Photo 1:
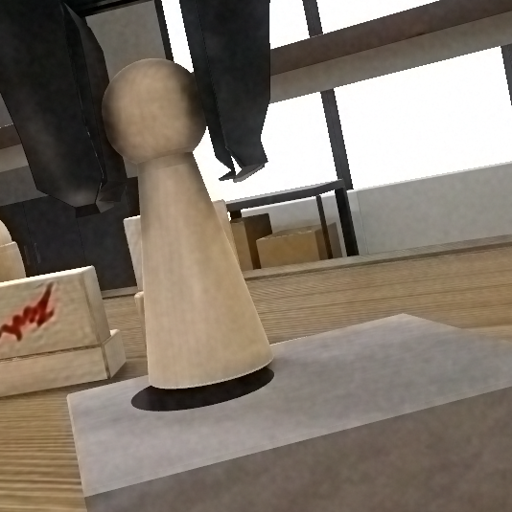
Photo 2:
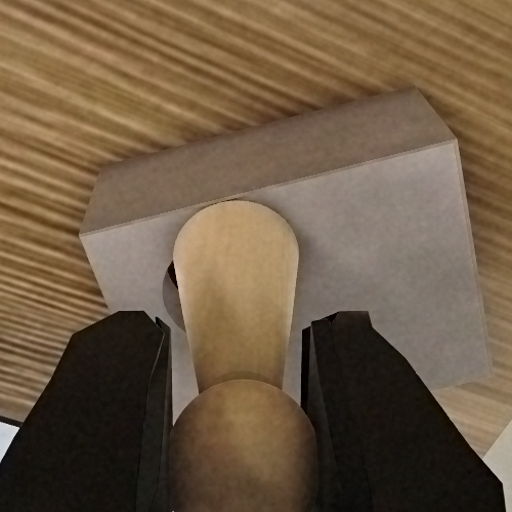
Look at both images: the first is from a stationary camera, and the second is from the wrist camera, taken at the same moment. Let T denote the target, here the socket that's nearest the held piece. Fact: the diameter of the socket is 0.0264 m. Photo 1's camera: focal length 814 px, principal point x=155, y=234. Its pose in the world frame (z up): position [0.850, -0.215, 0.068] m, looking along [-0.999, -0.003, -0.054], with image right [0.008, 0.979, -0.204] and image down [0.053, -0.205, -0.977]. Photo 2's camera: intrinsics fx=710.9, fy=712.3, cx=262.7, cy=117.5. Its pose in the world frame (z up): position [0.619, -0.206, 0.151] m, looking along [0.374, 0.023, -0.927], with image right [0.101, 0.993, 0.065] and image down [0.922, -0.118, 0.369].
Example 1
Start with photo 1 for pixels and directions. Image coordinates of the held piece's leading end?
x=211, y=369
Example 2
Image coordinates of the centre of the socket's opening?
x=202, y=386
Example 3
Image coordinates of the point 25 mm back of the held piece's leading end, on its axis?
x=183, y=242
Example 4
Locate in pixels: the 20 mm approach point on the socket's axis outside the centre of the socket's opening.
x=179, y=279
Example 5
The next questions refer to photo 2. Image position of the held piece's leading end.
x=236, y=255
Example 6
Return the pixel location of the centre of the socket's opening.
x=228, y=290
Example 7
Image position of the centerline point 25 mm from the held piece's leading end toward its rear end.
x=238, y=338
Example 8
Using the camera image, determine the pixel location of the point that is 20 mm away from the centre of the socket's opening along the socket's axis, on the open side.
x=230, y=359
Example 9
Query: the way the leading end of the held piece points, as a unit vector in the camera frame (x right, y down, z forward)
[-0.05, -0.36, 0.93]
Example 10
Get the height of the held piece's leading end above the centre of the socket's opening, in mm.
0.8
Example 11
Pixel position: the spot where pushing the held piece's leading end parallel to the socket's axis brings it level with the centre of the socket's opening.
x=236, y=253
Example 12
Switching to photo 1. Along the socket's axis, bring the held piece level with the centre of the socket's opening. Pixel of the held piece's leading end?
x=212, y=373
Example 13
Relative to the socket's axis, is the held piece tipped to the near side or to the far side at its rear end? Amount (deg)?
1° to the far side
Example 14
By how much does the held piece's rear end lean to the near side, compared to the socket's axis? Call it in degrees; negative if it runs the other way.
-1
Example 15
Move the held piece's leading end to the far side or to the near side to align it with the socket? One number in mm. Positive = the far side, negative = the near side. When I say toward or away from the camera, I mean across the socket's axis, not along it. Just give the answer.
-8.5
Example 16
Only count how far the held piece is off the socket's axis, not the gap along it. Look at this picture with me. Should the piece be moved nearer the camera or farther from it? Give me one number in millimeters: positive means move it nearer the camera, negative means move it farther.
+8.5 mm
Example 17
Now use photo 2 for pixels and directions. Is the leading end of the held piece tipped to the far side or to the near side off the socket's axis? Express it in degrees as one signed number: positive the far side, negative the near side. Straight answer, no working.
1
